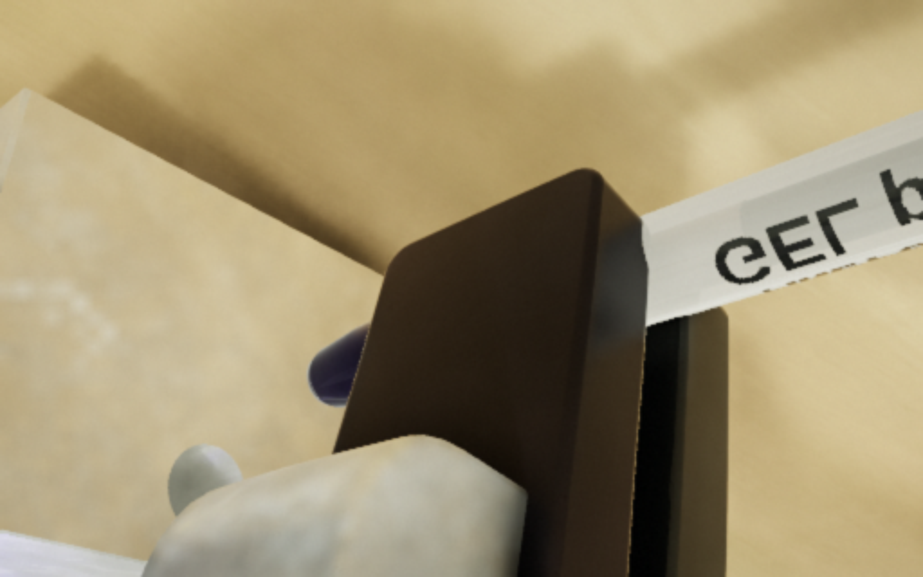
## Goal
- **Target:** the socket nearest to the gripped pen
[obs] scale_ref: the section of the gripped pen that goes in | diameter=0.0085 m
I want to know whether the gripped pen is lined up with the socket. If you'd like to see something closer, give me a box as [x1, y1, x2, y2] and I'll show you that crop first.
[0, 177, 400, 577]
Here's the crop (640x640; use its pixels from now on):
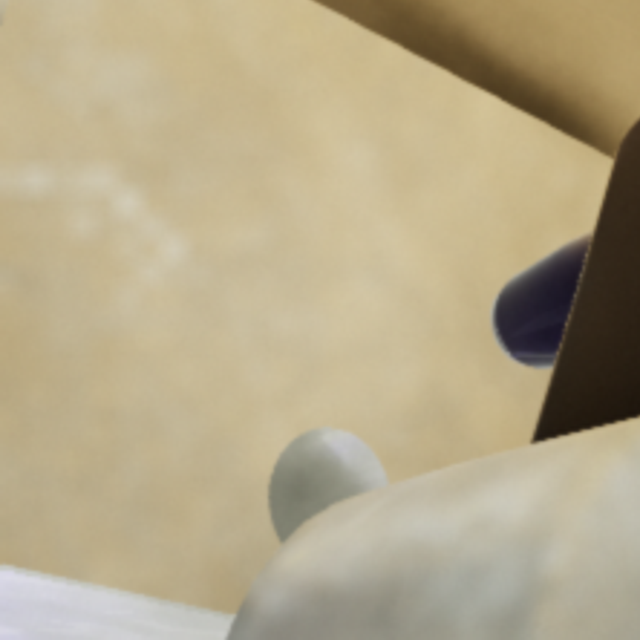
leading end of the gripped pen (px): [515, 327]
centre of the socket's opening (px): [331, 500]
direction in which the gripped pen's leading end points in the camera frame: [-0.76, 0.28, 0.59]
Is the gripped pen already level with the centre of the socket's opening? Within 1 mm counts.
no
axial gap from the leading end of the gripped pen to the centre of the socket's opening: 27 mm
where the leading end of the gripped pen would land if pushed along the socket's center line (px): [263, 415]
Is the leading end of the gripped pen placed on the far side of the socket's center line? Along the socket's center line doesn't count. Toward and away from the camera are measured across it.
no
